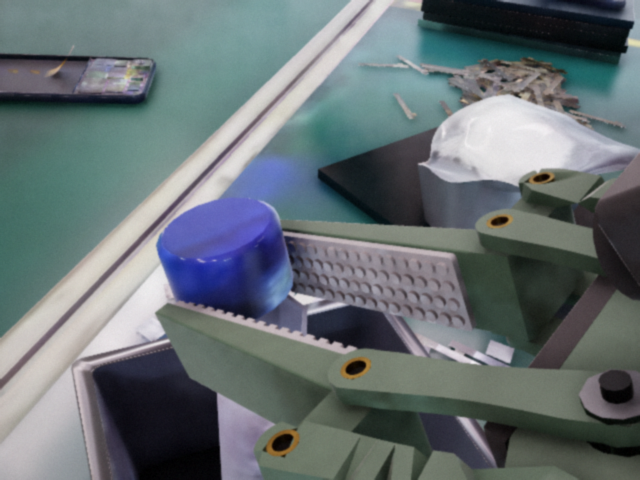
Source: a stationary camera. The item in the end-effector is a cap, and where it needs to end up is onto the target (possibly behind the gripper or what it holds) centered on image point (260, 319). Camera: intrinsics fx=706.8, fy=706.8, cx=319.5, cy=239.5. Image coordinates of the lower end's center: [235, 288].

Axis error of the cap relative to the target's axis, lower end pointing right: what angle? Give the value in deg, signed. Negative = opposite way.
+13
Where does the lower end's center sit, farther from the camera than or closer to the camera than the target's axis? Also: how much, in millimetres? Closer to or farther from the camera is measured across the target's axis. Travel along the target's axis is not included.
farther, 8.8 mm
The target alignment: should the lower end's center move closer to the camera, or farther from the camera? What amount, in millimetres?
closer, 8.8 mm
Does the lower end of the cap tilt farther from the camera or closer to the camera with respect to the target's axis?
closer
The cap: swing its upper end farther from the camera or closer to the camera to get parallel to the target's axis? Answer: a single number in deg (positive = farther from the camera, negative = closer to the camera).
-5
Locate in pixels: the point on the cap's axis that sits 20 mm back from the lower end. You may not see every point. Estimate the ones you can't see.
[217, 230]
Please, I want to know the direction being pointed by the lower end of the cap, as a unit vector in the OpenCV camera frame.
[0.18, 0.83, 0.53]
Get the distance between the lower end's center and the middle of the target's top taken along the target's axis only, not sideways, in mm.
4.1 mm
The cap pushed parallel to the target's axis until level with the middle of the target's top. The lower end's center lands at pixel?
[235, 299]
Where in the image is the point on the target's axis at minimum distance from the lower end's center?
[259, 308]
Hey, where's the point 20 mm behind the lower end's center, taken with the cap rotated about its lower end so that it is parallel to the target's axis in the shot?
[233, 233]
